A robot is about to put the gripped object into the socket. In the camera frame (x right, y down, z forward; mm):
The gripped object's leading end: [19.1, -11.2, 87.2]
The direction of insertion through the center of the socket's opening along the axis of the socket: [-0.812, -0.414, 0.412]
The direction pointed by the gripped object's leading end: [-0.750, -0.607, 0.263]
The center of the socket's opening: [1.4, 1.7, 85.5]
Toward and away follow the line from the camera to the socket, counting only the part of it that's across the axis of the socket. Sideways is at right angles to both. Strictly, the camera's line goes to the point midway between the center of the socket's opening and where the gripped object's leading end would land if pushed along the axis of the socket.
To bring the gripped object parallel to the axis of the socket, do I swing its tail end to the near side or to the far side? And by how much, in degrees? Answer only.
near side, 7 degrees

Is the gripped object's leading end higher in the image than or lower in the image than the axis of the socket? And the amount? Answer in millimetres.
higher, 19 mm

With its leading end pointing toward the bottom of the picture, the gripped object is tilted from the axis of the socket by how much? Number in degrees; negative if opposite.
-12

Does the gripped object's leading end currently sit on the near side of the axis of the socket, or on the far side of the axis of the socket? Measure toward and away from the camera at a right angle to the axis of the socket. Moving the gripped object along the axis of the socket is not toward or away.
far side
